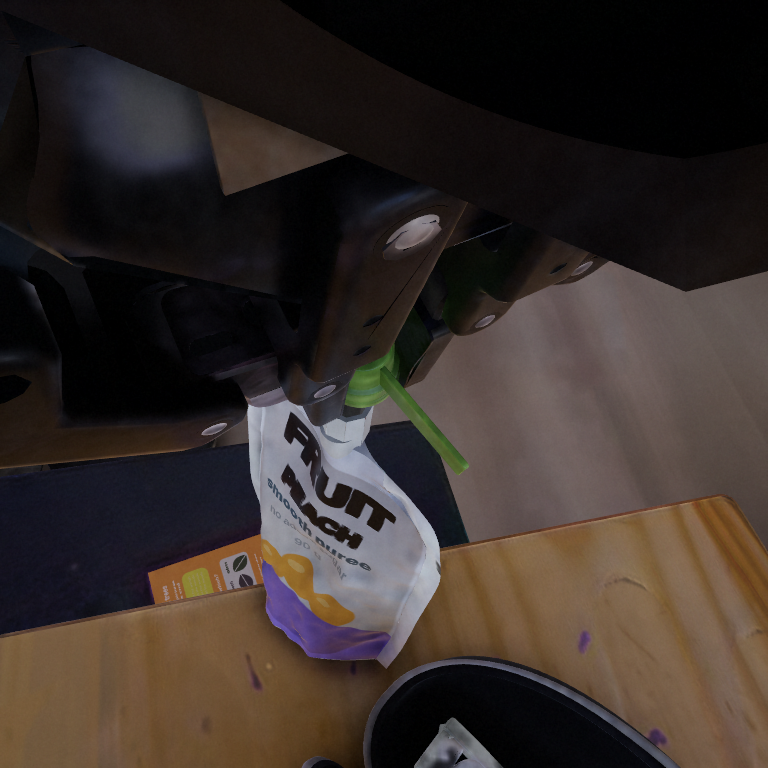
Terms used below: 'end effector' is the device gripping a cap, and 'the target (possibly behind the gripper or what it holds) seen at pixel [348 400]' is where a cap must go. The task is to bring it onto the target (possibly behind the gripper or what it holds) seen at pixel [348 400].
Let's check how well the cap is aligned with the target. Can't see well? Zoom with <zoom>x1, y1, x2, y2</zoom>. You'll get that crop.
<zoom>260, 290, 420, 450</zoom>
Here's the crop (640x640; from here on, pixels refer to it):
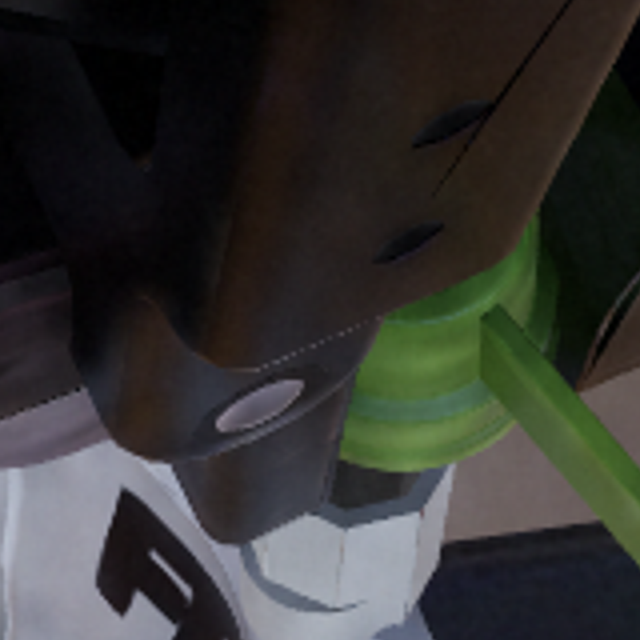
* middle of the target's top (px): (352, 442)
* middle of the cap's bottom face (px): (401, 320)
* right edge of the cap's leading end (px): (557, 340)
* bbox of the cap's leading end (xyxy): [244, 173, 558, 473]
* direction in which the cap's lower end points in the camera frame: [-0.04, 0.27, 0.96]
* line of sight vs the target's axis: 37°
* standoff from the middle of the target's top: 9.2 mm
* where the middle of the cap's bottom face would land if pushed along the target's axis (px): (387, 416)
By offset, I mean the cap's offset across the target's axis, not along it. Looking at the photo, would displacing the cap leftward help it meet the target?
Yes
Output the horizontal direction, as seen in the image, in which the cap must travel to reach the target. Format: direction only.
left
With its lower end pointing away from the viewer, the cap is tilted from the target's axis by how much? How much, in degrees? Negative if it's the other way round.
23
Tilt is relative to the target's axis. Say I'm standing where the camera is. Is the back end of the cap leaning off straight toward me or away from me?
Toward
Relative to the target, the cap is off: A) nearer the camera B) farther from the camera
B
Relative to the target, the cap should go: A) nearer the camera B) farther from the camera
A
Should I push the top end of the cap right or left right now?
Right
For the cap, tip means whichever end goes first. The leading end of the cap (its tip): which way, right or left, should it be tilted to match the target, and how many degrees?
Left, 2°
